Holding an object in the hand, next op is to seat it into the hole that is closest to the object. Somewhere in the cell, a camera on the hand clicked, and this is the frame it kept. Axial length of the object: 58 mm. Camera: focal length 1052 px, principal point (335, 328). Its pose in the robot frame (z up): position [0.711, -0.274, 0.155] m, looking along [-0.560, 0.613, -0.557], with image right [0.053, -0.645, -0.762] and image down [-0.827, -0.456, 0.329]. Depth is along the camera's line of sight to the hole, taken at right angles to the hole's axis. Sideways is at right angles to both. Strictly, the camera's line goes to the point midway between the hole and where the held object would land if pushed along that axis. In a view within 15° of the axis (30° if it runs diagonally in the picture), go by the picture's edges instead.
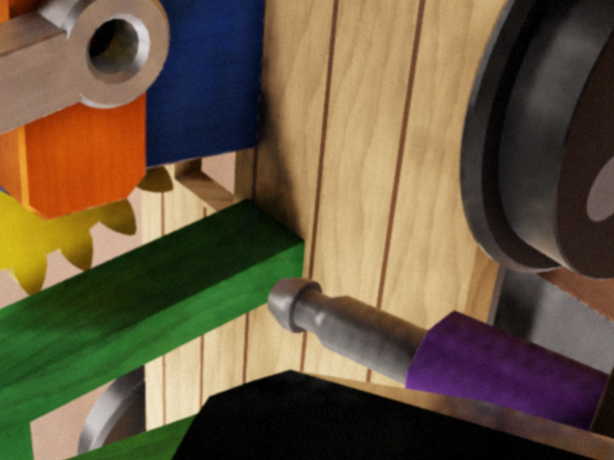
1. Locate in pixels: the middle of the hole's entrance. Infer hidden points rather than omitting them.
(117, 49)
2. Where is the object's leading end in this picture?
(278, 295)
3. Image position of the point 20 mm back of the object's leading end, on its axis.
(436, 366)
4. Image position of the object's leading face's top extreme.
(289, 273)
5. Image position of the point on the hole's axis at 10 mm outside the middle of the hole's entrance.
(166, 81)
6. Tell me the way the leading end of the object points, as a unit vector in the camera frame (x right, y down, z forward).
[-0.80, -0.36, 0.47]
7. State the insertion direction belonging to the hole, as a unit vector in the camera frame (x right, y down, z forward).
[-0.65, -0.50, 0.57]
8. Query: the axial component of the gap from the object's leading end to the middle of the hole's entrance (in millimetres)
30.7
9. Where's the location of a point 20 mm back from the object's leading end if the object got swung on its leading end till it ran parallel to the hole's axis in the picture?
(407, 394)
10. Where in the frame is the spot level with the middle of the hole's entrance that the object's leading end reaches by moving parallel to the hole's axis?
(125, 176)
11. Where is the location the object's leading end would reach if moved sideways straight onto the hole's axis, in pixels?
(285, 158)
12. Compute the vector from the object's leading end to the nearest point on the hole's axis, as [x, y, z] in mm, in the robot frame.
[16.6, -1.0, 0.4]
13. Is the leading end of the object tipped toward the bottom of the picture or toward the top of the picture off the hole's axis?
down
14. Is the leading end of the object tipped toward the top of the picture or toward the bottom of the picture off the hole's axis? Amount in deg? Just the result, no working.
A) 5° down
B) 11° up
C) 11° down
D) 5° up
C
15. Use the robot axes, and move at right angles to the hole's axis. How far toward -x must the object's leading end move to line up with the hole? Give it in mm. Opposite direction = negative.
-16.6
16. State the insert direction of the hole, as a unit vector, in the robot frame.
[0.06, 1.00, 0.02]
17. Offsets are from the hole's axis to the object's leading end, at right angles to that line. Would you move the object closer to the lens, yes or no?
Yes
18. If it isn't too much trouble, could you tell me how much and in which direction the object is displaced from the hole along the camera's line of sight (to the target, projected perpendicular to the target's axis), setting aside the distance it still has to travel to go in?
11.7 mm away from the camera
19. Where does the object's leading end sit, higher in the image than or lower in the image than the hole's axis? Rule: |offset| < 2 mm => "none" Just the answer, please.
lower
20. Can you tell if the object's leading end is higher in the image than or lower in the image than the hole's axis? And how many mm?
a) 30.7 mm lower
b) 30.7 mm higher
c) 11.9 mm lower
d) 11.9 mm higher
c
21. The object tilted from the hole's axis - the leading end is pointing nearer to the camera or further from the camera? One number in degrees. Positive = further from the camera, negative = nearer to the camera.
-7
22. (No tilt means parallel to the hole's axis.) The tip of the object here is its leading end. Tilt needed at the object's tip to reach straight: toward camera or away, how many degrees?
Away, 7°
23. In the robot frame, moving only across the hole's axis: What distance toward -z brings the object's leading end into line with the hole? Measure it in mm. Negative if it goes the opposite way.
-0.4
